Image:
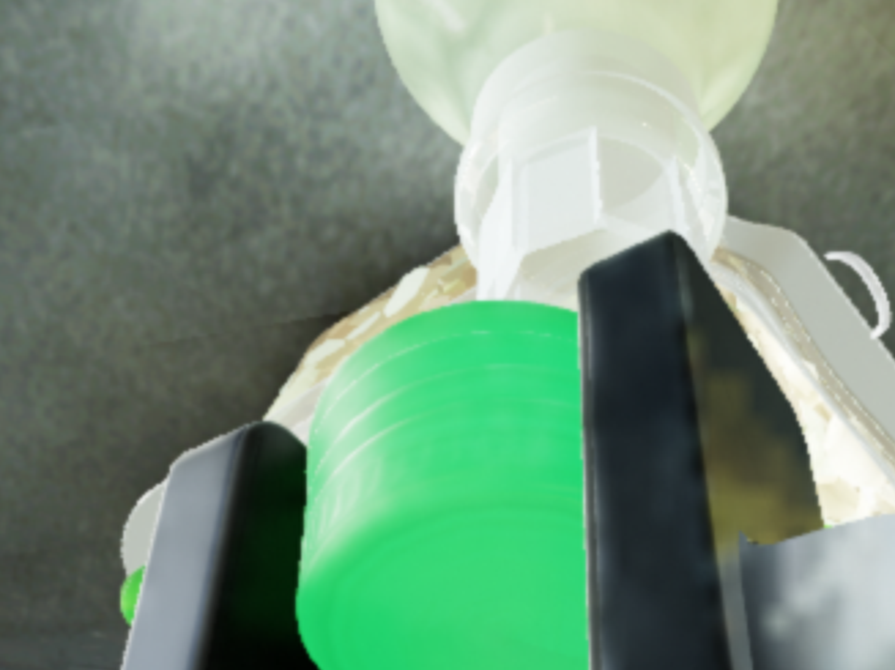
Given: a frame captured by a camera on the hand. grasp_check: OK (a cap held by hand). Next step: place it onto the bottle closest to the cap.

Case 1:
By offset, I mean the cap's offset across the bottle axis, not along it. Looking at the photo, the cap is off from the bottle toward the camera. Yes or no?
Yes

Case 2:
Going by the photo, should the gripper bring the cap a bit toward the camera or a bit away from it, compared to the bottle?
A bit away from the camera, 6.6 mm.

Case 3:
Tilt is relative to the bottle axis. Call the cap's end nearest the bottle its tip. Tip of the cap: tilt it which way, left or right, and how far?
1.9° to the right

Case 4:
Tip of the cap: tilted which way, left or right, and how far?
1.9° to the left

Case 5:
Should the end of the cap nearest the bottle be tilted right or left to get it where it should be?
right

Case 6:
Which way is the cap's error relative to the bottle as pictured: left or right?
Left

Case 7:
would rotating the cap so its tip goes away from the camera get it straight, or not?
yes

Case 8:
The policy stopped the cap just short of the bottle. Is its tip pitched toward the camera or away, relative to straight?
Its tip is pitched toward the camera.
